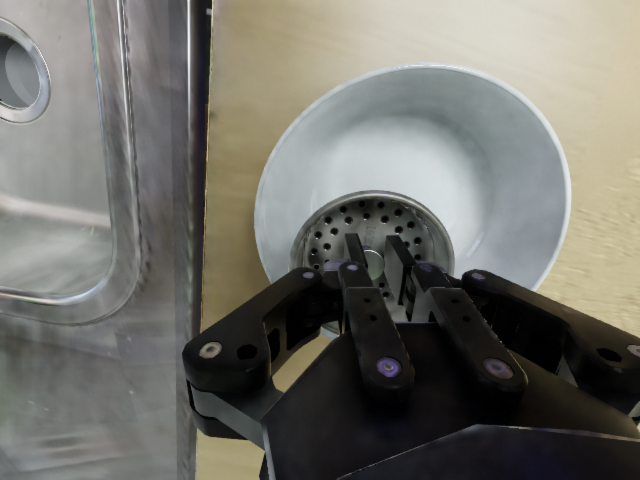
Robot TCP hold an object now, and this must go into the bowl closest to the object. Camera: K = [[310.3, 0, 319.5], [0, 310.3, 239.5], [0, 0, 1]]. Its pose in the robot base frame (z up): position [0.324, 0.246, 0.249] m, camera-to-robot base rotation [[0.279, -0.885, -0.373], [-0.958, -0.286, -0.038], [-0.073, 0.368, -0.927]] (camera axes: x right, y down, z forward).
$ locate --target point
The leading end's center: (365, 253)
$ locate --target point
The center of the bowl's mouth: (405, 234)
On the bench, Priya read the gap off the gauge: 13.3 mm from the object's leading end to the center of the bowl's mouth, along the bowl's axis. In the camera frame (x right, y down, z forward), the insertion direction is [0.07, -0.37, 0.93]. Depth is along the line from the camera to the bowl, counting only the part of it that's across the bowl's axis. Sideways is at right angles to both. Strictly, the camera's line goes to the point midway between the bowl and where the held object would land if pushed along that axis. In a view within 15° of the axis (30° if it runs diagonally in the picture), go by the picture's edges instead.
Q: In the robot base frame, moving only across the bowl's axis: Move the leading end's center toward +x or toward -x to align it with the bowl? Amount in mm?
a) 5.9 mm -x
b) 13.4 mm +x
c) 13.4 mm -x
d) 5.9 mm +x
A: b
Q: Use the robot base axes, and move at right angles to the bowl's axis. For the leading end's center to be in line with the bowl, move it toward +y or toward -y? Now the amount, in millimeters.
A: 20.3 mm -y
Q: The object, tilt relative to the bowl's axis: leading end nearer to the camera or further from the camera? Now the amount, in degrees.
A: 0.8° nearer
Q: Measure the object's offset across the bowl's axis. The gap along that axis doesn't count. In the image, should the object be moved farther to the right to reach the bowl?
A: Yes
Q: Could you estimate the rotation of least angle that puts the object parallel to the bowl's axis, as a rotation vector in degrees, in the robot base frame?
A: [-2, 0, 0]
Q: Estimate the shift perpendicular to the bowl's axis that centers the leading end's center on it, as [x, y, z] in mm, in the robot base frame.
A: [13.4, -20.3, 0.0]
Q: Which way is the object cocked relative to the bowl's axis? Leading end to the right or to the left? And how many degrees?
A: 1.6° left
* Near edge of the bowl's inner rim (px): (358, 78)
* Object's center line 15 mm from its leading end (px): (368, 265)
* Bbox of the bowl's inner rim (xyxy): [260, 68, 566, 352]
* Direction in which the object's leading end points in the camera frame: [0.04, -0.37, 0.93]
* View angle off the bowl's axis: 23.1°
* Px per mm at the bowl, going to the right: 1.8
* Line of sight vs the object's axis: 24.9°
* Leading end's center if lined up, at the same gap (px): (409, 242)
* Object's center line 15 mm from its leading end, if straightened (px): (367, 265)
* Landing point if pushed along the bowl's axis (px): (364, 244)
